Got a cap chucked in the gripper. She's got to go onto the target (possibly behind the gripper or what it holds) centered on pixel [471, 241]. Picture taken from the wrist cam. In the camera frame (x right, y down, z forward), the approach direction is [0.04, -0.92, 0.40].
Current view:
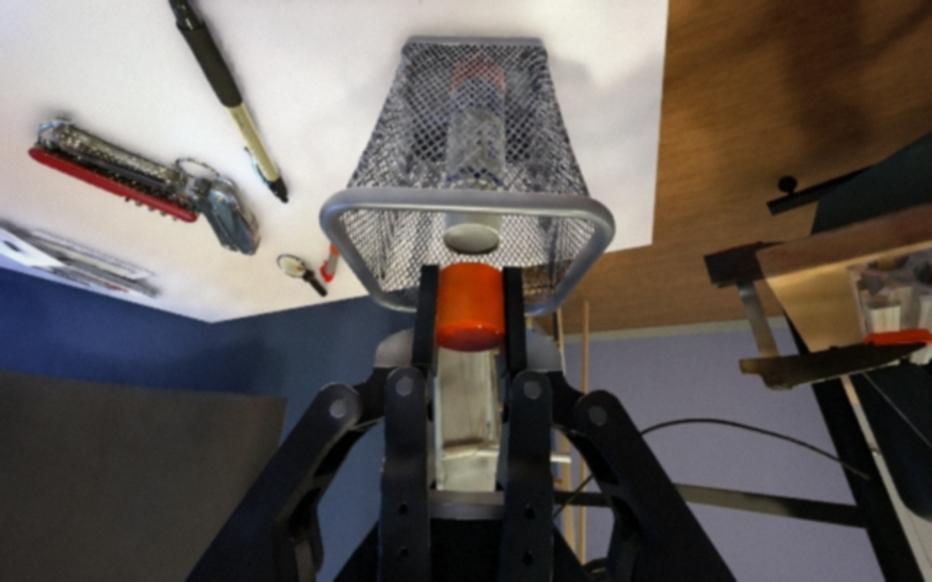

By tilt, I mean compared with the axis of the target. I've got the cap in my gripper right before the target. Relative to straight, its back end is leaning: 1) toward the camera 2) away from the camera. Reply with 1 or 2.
1
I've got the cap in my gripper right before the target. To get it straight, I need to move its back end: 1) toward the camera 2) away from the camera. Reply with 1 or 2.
2
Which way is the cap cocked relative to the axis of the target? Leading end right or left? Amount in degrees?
Left, 1°
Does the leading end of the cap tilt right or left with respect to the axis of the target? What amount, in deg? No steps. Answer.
Left, 1°
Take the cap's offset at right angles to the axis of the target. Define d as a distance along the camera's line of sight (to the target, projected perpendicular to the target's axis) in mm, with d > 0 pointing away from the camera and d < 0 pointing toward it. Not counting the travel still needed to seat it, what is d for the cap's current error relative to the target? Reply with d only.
4.2
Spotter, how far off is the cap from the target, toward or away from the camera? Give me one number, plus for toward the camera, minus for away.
-4.2 mm
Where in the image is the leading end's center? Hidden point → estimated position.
(470, 281)
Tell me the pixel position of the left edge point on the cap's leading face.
(435, 280)
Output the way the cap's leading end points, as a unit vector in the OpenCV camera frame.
[0.03, -0.87, 0.50]
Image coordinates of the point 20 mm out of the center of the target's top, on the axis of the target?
(470, 287)
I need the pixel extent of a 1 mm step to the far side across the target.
1.4
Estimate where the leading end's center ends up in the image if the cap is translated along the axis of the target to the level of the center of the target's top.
(471, 247)
